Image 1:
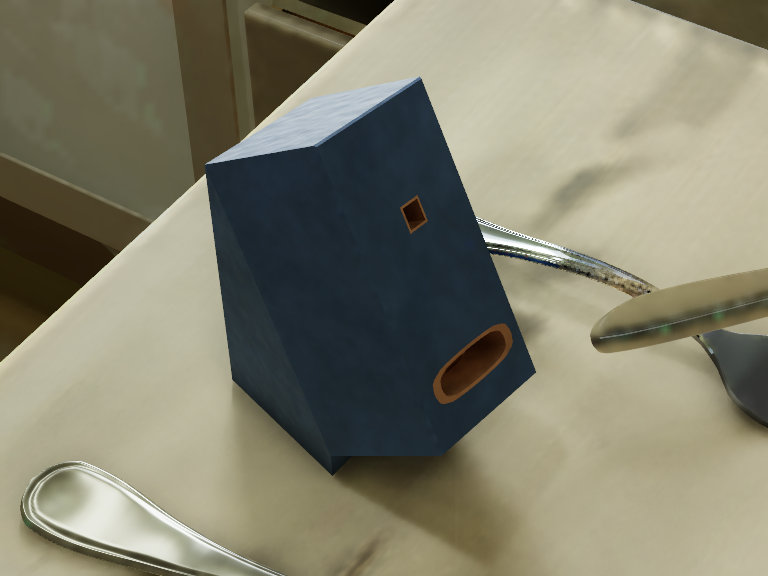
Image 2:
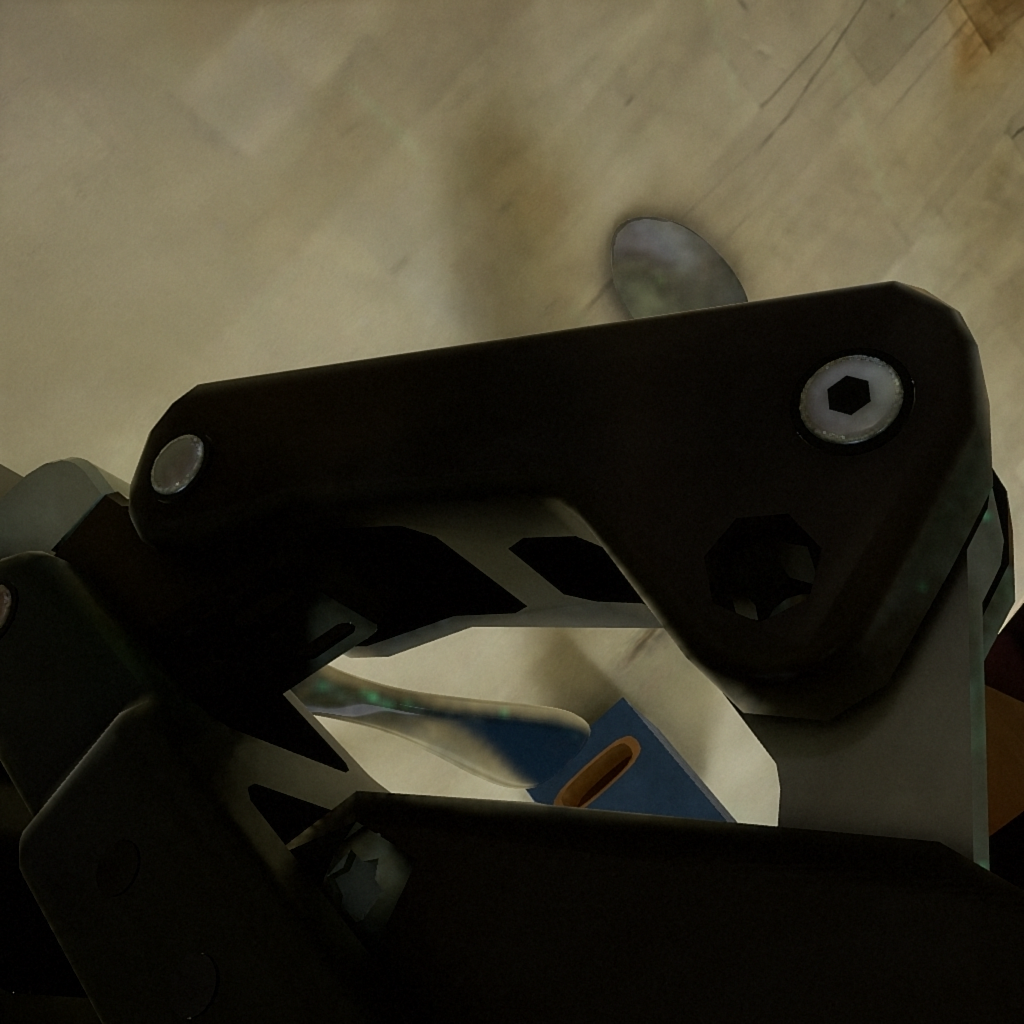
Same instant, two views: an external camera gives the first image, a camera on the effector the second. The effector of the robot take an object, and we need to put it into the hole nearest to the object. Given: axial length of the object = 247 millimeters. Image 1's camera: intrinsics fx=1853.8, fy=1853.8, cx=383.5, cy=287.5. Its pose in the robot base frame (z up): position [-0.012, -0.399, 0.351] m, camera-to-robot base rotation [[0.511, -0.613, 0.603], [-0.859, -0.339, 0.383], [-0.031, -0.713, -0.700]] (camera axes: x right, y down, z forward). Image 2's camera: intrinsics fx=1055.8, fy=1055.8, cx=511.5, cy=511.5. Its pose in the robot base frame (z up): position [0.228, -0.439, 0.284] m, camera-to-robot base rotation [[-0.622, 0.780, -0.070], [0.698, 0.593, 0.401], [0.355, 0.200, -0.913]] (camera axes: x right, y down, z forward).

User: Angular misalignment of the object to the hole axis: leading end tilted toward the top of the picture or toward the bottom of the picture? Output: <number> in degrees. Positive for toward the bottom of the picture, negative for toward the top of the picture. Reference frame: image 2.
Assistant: -8
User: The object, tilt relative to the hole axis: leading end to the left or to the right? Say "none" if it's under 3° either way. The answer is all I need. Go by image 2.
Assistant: none
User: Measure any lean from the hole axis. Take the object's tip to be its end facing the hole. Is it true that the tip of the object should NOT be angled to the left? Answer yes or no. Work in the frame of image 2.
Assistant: no
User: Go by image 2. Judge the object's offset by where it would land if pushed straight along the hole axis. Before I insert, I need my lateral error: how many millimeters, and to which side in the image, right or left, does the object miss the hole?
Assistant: 6.8 mm, right
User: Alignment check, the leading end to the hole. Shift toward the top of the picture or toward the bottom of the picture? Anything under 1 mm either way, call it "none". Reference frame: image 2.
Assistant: up
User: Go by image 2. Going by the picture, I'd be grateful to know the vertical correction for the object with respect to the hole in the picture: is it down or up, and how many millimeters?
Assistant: Up, 5.0 mm
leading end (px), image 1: x=599, y=329
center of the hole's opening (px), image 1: x=473, y=363
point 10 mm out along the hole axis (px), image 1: x=505, y=361
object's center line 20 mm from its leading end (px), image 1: x=676, y=312
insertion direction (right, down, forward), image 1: [-0.71, 0.06, 0.71]
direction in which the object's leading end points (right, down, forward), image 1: [-0.73, 0.20, 0.66]
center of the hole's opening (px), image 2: x=596, y=776
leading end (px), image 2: x=566, y=756
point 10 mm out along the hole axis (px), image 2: x=584, y=768
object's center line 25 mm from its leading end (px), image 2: x=524, y=746
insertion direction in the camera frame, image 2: [0.40, 0.42, 0.81]
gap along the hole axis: 42.8 mm
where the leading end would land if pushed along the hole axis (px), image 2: x=620, y=791
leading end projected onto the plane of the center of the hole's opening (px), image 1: x=455, y=338
